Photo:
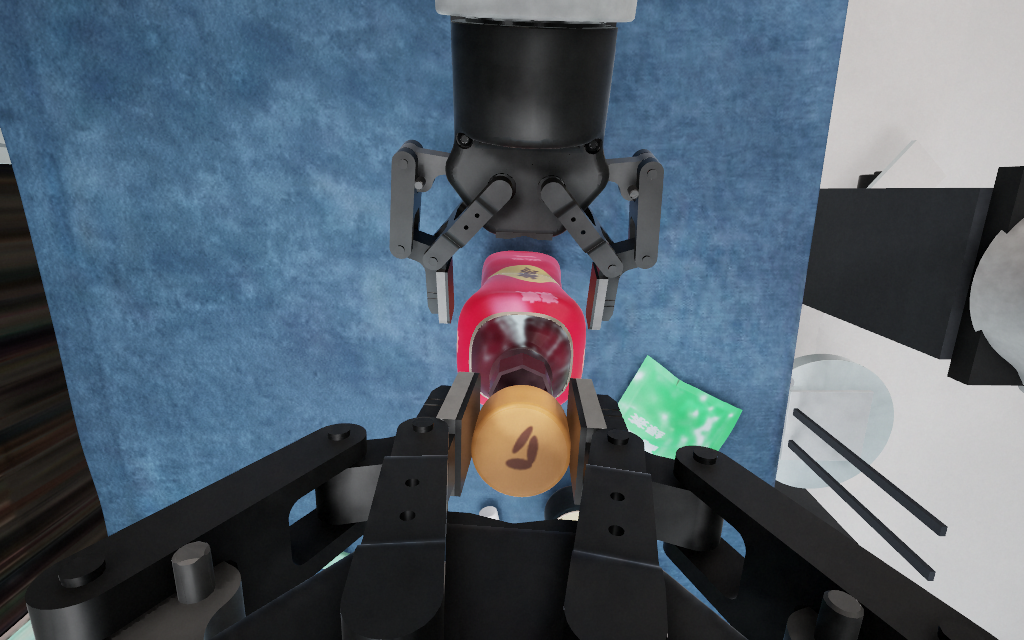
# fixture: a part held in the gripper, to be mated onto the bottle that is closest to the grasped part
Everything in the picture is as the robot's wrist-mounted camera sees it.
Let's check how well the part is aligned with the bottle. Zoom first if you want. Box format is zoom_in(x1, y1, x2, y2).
zoom_in(430, 320, 630, 520)
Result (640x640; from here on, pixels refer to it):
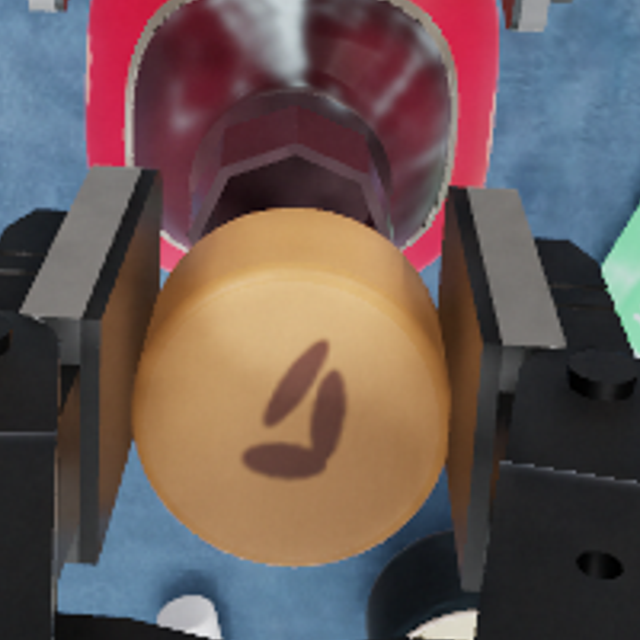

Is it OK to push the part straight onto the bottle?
No. Tilt the part's rear end 6 deg farther from the camera, pivoting on its leading end. Then push it straight on.

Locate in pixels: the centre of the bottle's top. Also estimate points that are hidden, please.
[291, 240]

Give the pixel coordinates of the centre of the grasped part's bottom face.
[294, 348]

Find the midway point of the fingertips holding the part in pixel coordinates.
[297, 292]

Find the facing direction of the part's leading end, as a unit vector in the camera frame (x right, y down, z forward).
[0.04, -0.16, 0.99]

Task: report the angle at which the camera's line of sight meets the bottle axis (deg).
24

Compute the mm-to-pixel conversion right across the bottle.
8.3

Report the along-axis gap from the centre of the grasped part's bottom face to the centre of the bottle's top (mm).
28.8

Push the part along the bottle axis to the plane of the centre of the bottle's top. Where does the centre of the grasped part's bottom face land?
[294, 235]
